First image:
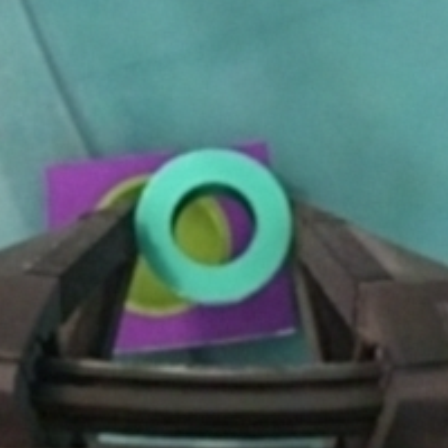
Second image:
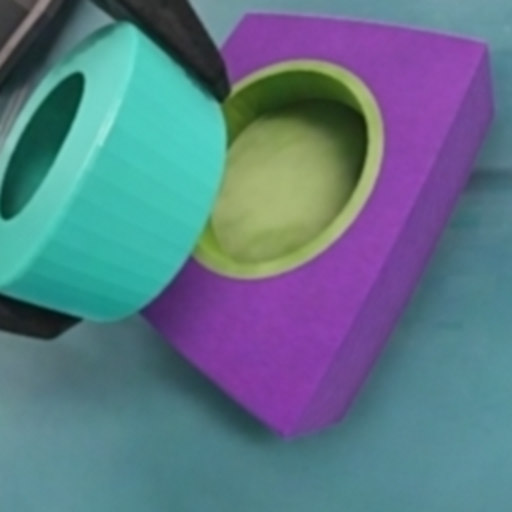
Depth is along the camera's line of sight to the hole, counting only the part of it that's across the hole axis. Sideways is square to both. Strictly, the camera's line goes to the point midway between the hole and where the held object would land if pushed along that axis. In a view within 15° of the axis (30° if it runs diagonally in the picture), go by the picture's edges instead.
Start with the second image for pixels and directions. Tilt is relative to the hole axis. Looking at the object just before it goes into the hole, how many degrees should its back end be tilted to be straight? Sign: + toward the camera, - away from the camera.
+4°

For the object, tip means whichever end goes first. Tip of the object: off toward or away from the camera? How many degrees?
Toward, 4°

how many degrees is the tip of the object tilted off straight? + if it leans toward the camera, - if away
+4°

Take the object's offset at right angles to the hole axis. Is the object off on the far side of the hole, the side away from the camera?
Yes

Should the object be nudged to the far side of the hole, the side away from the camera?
No

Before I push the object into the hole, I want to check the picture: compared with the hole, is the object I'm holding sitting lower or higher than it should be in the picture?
lower

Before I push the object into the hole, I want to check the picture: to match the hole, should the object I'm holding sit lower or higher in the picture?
higher
